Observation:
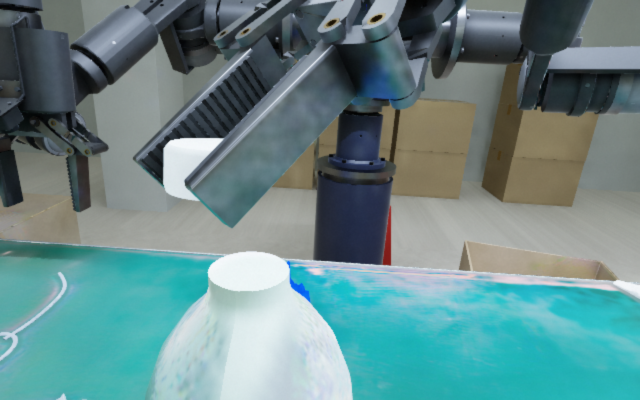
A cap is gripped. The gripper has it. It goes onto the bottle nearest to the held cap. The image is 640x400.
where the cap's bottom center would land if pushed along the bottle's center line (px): (216, 253)
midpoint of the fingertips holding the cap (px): (181, 188)
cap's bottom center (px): (214, 188)

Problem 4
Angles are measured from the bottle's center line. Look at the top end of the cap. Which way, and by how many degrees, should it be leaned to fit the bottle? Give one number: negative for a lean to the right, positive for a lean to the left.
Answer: +1.8°
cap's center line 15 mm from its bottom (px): (214, 149)

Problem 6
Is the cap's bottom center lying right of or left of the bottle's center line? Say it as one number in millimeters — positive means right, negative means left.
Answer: -12.3

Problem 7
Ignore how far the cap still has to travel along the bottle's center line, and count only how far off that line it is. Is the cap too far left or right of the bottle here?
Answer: left
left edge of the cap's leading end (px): (164, 187)
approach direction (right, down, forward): [-0.06, 0.95, 0.31]

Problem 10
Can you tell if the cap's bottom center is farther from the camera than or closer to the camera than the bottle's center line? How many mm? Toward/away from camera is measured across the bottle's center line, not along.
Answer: farther, 14.5 mm

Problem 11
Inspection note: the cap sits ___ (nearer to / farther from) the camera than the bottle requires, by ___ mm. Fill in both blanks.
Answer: Farther from, 14.5 mm
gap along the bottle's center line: 27.5 mm
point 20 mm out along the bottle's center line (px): (249, 220)
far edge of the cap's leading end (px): (216, 177)

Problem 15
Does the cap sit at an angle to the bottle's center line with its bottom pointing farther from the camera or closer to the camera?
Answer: closer
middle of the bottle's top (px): (249, 269)
